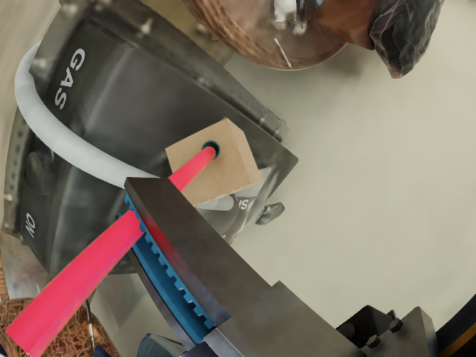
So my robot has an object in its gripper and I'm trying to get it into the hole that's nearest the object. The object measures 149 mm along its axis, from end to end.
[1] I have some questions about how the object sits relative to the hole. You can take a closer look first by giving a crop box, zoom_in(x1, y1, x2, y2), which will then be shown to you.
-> zoom_in(160, 100, 260, 200)
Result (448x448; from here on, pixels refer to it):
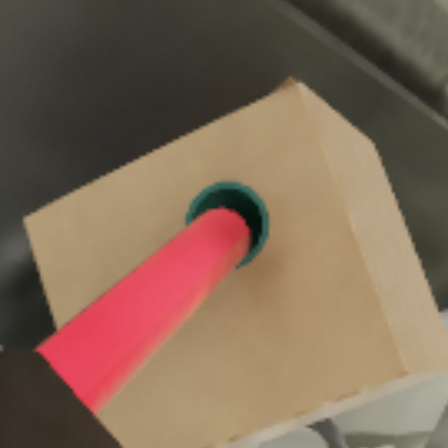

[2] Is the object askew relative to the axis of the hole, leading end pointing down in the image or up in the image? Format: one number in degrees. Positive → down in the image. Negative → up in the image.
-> -15

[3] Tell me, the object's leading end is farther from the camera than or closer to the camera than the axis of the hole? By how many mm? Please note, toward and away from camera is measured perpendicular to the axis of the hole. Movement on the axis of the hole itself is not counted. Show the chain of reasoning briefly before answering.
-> Leading end at (220, 238), hole at (226, 225)
Gap along the axis ≈ 4.1 mm
Pushed straight in, it lands at (230, 241)
Its miss has a component of 8.2 px closer to the camera
Scale that way ≈ 5.54 px/mm
Offset = 8.2 / 5.54 = 1.5 mm
So: 1.5 mm closer

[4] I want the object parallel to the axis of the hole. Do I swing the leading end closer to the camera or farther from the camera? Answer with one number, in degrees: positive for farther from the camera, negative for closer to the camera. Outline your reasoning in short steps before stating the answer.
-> Leading end at (220, 238)
50 mm back along its center line: (116, 331)
If it were straight, that would be at (55, 193)
The difference has a component of 82.6 px closer to the camera
At about 7.45 px/mm, that's 82.6 / 7.45 = 11.1 mm
Its back end leans asin(11.1 / 50) = 13° that way, so its leading end points farther from the camera
So: -13
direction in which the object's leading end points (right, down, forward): [0.12, -0.32, 0.94]
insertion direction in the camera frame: [0.26, 0.00, 0.97]
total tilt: 20°
